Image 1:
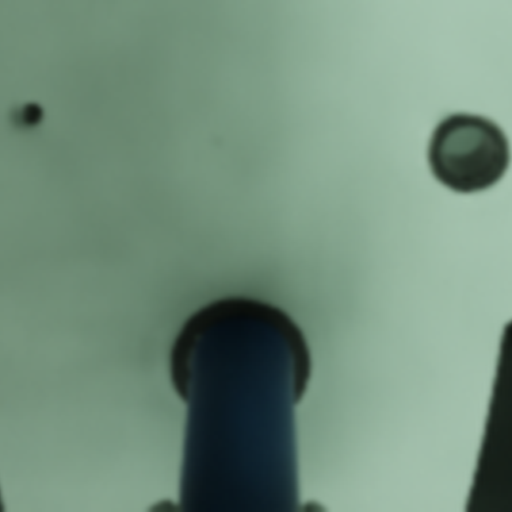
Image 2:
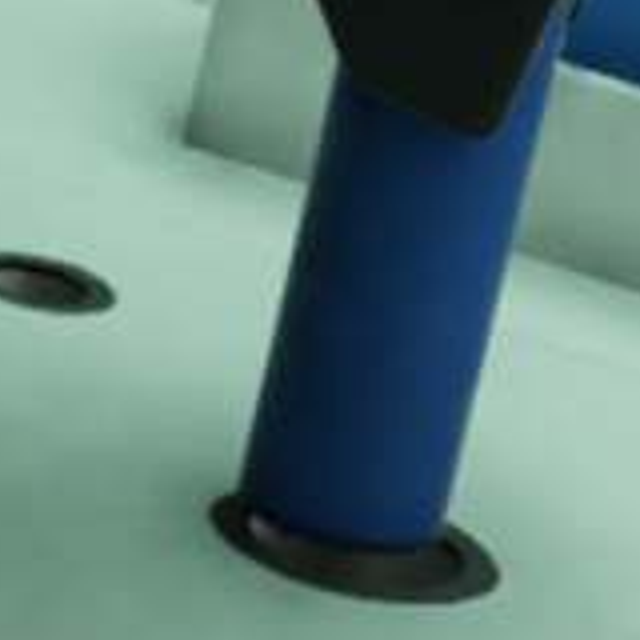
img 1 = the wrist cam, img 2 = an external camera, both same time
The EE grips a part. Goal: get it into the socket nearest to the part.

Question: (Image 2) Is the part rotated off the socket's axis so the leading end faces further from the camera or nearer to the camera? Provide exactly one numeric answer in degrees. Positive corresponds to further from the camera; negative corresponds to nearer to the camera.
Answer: 0
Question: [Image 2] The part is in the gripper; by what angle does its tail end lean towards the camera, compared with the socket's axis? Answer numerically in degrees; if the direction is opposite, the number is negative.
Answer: 0
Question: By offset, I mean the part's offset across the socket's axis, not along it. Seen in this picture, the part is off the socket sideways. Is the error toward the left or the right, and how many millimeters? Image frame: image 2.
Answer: Toward the left, 1.9 mm
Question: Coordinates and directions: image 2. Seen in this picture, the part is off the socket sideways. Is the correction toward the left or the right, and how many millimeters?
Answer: Toward the right, 1.9 mm
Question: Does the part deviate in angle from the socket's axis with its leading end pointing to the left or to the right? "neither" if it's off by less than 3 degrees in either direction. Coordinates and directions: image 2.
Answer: neither
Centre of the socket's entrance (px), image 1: (241, 365)
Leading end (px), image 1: (242, 360)
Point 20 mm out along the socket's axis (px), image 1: (240, 452)
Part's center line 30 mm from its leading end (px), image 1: (239, 500)
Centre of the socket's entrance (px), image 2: (357, 543)
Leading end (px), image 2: (338, 514)
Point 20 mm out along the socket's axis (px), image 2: (415, 301)
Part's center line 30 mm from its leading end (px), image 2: (425, 150)
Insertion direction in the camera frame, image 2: [-0.24, 0.91, 0.35]
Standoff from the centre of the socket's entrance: 1.7 mm
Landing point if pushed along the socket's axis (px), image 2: (333, 535)
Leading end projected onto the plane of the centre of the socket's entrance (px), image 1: (242, 354)
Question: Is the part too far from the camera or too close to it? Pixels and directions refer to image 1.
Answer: Too close to the camera, by 2.0 mm.
